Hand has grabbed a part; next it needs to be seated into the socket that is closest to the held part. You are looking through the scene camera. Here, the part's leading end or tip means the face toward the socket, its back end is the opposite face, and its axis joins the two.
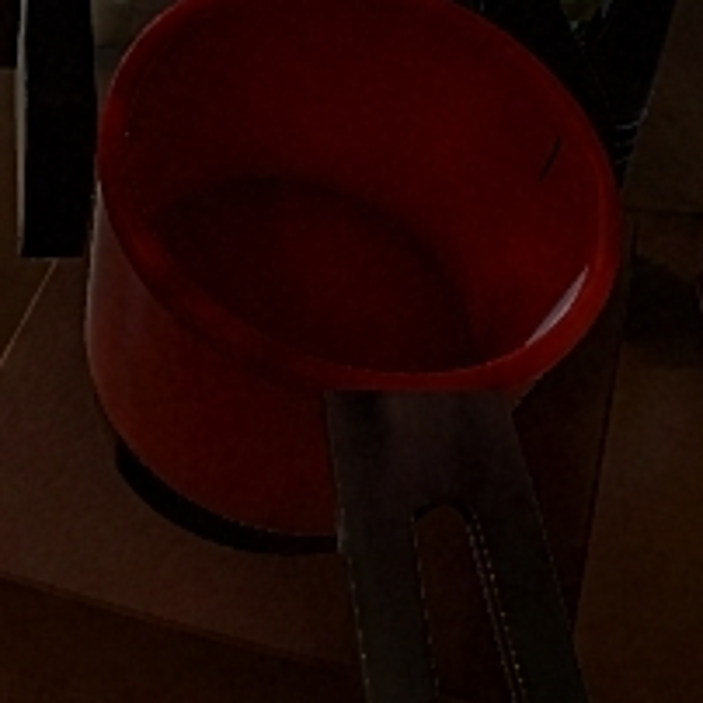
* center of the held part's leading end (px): (293, 341)
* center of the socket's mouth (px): (295, 369)
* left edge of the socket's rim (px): (93, 384)
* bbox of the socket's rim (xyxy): [94, 218, 499, 554]
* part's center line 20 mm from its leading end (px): (334, 245)
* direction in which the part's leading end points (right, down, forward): [-0.36, 0.55, 0.75]
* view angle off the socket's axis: 35°
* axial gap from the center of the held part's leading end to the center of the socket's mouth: 7.8 mm
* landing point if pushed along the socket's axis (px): (296, 379)
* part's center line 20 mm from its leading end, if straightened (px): (285, 226)

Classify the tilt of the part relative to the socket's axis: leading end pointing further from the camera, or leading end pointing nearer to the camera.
further

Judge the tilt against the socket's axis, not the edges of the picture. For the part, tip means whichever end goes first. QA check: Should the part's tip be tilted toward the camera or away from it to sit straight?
The tip should be tilted 7° toward the camera.

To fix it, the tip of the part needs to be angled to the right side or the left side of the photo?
It needs to be angled to the right side.

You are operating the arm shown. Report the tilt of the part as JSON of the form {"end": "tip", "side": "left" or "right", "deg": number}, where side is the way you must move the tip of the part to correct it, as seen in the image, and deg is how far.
{"end": "tip", "side": "right", "deg": 15}

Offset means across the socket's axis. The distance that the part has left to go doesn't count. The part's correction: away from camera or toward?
Away from the camera.
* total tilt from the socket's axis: 16°
